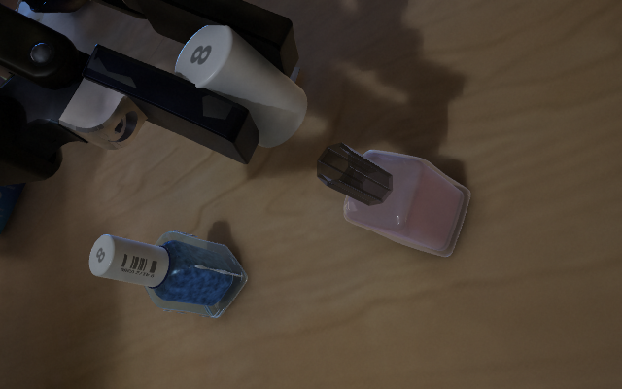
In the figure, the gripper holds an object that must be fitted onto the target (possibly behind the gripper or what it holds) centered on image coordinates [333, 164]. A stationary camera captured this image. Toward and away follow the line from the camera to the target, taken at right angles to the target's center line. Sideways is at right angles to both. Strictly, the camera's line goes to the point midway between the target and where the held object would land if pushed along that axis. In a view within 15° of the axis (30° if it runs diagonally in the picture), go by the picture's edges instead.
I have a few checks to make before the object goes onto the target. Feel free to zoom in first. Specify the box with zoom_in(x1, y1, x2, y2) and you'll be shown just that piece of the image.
zoom_in(130, 0, 410, 280)
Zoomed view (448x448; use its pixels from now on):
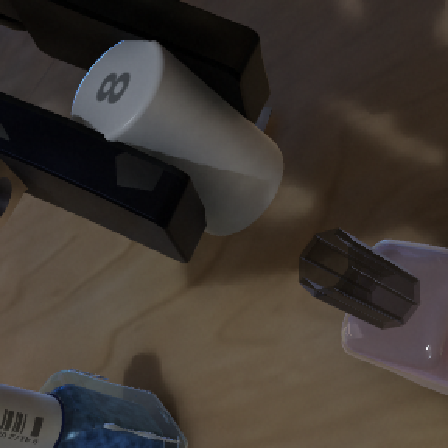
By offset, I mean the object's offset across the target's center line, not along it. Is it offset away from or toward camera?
Toward
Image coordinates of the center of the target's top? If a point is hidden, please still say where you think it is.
[325, 262]
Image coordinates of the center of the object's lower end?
[237, 185]
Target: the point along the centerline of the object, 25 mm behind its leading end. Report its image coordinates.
[126, 97]
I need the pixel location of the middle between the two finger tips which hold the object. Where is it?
[219, 150]
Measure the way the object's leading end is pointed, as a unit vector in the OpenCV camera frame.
[0.57, 0.38, 0.73]
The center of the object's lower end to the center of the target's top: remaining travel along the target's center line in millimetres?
29.6 mm
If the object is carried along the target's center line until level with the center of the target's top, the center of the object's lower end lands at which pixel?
[344, 247]
